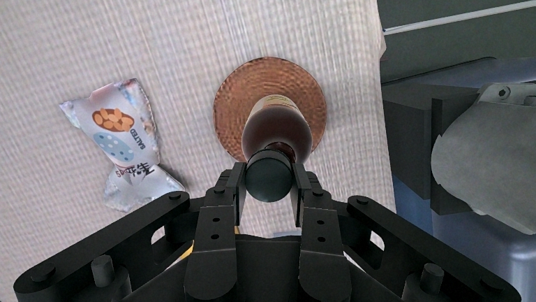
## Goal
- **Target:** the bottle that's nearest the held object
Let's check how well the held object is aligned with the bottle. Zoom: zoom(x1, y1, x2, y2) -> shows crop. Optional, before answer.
zoom(210, 120, 320, 230)
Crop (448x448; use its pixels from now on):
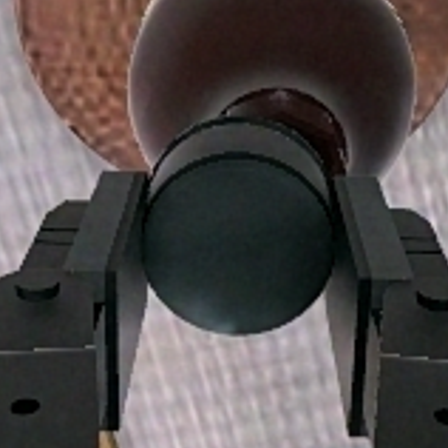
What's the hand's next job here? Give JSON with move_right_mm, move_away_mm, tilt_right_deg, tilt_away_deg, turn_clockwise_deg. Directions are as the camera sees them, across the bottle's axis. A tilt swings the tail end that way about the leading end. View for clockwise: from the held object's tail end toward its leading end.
{"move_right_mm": 6.3, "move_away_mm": -1.8, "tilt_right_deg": 0, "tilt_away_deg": -1, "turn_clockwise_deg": 0}
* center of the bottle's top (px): (277, 181)
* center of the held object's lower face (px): (239, 203)
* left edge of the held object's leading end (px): (146, 205)
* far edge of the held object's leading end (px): (241, 288)
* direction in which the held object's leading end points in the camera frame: [0.02, -0.31, 0.95]
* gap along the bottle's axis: 5 mm
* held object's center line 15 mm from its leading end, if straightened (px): (238, 241)
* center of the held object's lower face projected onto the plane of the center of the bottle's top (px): (239, 192)
